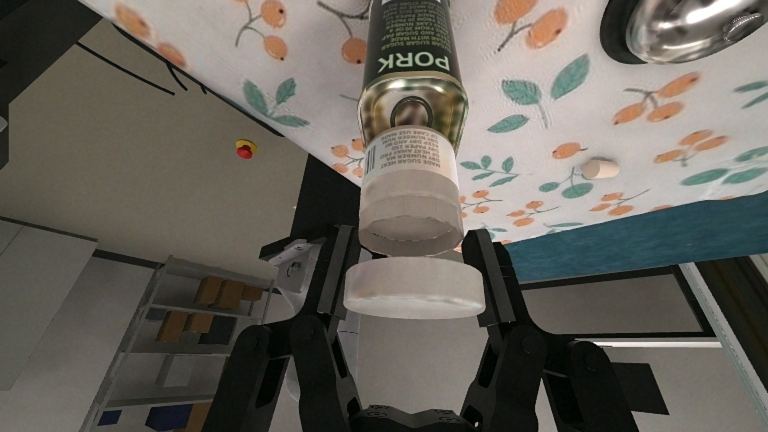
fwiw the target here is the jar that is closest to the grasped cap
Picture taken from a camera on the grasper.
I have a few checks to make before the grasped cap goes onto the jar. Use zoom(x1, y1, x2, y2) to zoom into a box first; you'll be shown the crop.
zoom(340, 160, 550, 370)
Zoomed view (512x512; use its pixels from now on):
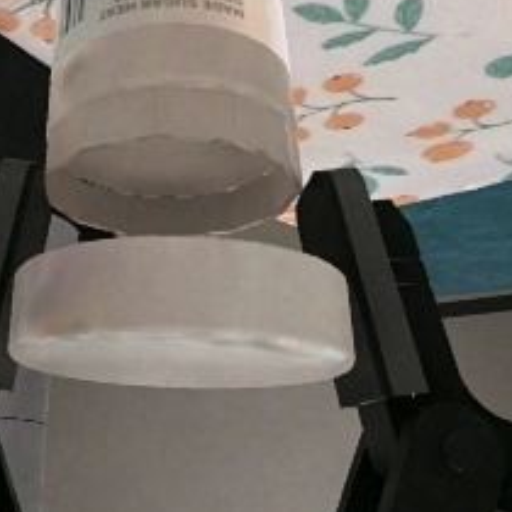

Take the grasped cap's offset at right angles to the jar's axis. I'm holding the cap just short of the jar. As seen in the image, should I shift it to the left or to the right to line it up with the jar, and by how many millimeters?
To the left, 0.7 mm

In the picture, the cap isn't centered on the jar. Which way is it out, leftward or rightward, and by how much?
Rightward, 0.7 mm

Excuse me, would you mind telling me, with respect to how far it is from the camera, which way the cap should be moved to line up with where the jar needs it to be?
Farther from the camera

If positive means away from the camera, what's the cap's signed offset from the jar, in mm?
-3.4 mm

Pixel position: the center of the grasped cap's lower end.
(176, 288)

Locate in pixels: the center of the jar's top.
(170, 195)

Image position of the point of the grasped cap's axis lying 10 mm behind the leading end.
(176, 349)

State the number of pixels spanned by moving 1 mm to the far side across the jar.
2.1

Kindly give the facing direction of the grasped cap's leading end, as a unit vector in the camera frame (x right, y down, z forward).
[0.04, -0.88, 0.47]

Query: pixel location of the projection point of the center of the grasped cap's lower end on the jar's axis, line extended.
(172, 293)

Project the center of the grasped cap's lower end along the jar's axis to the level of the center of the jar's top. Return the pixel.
(174, 188)
